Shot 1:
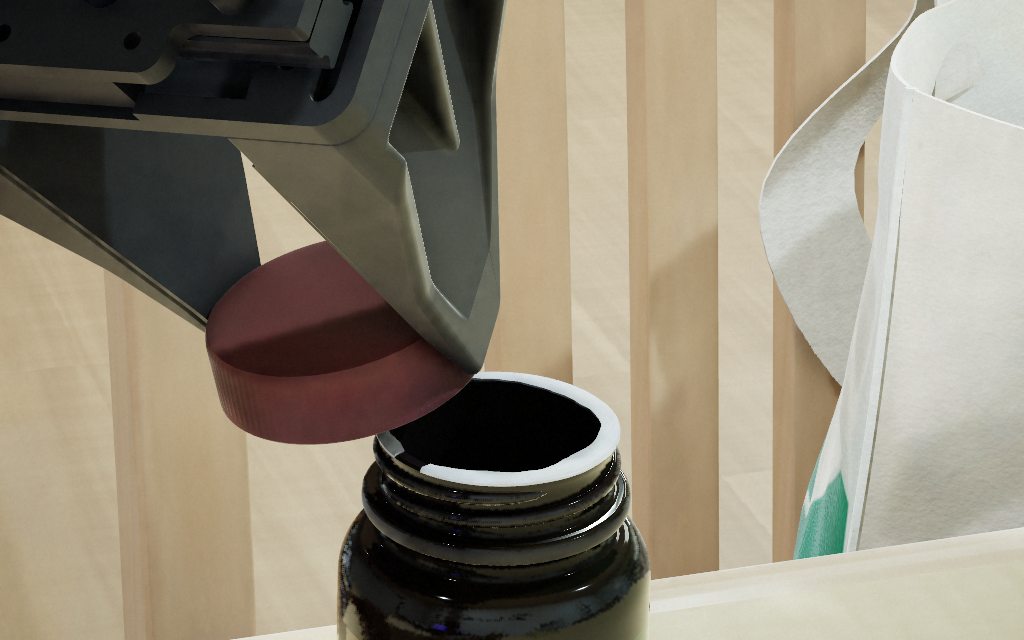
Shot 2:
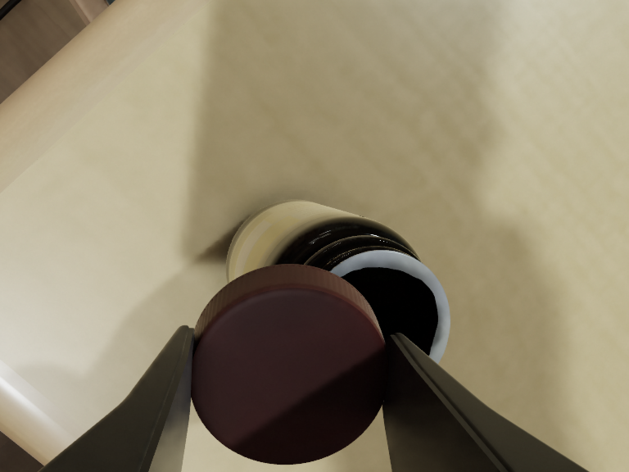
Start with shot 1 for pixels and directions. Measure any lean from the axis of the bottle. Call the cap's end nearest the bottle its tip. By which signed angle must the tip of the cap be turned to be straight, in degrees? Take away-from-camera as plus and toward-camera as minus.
-5°

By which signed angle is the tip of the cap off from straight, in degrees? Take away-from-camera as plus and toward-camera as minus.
+5°

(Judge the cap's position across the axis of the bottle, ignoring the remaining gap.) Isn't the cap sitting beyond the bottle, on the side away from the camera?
Yes

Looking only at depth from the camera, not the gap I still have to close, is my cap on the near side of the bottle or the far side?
It's on the far side.

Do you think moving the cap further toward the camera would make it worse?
No

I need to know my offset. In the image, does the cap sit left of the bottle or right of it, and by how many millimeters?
Left of it, 21.4 mm

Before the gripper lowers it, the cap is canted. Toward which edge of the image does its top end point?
Left

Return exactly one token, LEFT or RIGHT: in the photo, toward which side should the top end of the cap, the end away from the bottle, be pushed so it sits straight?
RIGHT

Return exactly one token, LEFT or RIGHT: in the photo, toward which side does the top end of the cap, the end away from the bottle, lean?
LEFT
